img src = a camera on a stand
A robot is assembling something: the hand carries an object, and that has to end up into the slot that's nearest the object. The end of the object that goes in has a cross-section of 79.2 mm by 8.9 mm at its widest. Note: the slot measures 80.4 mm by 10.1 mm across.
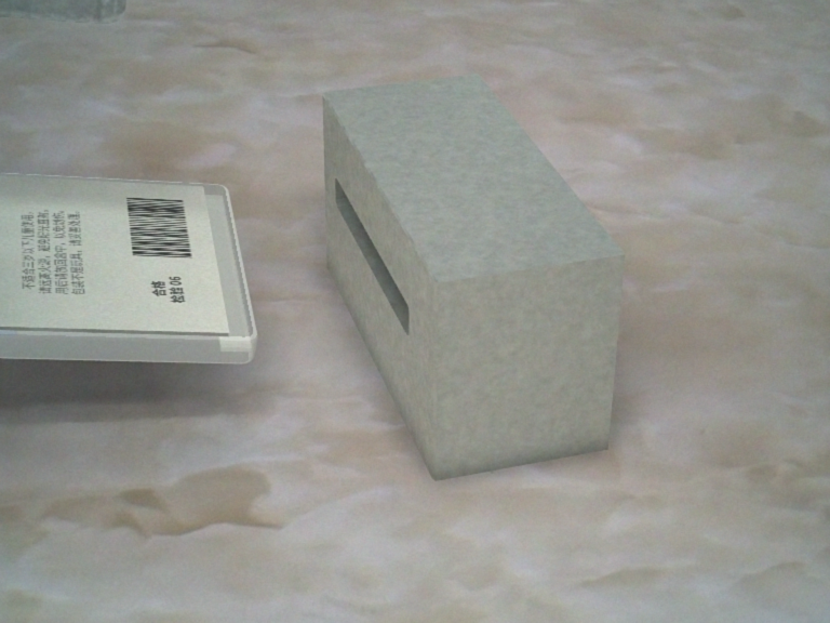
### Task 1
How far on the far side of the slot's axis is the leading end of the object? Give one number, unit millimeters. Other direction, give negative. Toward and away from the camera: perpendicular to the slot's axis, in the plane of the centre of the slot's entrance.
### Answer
0.0
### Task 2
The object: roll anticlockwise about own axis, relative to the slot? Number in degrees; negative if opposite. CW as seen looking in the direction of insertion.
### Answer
-5
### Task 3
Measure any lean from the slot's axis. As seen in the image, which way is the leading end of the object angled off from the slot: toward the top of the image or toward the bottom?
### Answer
bottom
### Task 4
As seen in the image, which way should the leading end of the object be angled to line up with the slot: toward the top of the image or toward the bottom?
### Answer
top
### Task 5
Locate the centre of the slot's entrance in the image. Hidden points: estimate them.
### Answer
[369, 252]
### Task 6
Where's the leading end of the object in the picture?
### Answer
[242, 269]
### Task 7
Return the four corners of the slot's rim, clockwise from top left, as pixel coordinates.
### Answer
[335, 175], [409, 307], [408, 338], [335, 204]
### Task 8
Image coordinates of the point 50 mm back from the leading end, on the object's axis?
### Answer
[64, 262]
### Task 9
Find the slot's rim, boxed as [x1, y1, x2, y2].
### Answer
[335, 175, 409, 338]
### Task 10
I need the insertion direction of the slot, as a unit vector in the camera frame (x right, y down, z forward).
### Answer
[0.96, -0.15, 0.25]
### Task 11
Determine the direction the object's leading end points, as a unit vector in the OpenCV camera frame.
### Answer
[0.96, 0.03, 0.26]
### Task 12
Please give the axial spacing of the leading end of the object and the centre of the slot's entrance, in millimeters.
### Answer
37.8 mm
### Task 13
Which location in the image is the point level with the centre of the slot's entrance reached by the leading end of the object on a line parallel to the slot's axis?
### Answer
[369, 250]
